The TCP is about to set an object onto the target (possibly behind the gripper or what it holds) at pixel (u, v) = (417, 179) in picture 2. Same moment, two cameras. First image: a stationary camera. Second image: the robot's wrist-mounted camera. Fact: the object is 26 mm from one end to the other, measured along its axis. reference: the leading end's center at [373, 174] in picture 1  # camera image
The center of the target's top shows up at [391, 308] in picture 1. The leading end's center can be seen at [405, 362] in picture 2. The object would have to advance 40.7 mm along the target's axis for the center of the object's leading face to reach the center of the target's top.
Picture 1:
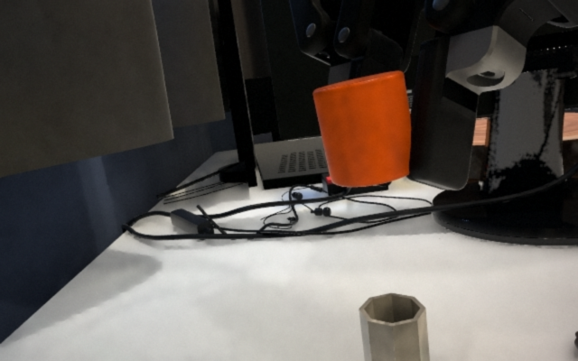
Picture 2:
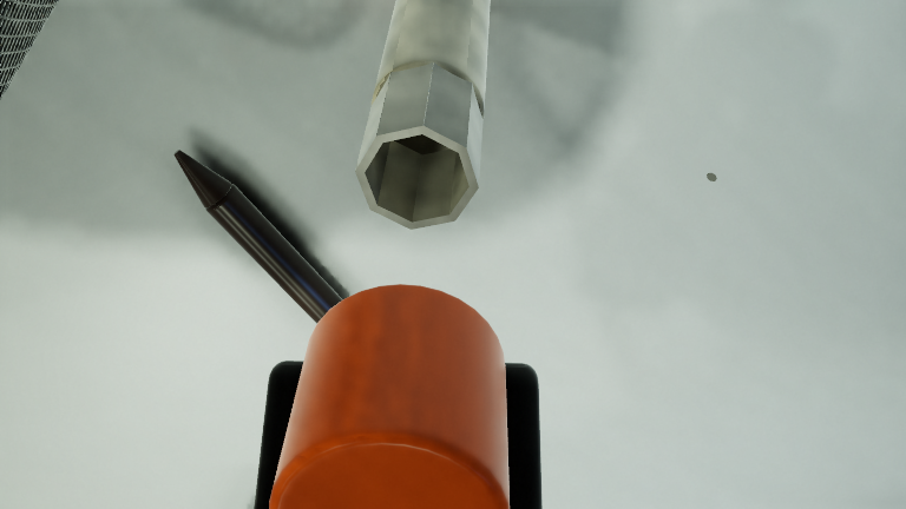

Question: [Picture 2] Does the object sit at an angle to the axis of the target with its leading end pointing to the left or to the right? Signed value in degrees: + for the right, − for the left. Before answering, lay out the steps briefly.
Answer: Leading end at [405, 362]
20 mm back along its center line: [393, 480]
If it were straight, that would be at [387, 491]
The difference has a component of 4.3 px to the right
At about 9.42 px/mm, that's 4.3 / 9.42 = 0.5 mm
Its back end leans asin(0.5 / 20) = 1° that way, so its leading end points to the left
Answer: -1

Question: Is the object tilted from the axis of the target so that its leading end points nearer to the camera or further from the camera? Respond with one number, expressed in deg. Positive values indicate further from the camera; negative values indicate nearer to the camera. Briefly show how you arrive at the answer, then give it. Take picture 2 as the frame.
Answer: If it were straight, the object would be seen about 44° from end-on
It's seen about 39° from end-on
Its back end leans 44 - 39 = 5° nearer to the camera, so its leading end points further from the camera
Answer: 5

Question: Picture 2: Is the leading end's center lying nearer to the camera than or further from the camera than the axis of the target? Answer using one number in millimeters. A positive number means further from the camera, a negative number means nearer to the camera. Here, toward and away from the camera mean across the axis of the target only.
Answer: 0.2
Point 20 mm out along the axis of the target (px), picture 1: [385, 244]
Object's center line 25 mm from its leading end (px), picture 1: [357, 85]
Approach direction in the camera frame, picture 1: [0.13, 0.97, 0.21]
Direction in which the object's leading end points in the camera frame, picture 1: [0.22, 0.95, 0.23]
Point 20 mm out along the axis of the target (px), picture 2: [404, 257]
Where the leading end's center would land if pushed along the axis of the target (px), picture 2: [432, 183]
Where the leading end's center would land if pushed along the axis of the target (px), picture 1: [386, 305]

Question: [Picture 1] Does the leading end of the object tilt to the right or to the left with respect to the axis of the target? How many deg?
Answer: Right, 5°

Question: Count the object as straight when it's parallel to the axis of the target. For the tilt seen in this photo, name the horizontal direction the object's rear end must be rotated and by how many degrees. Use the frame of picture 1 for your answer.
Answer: Right, 5°
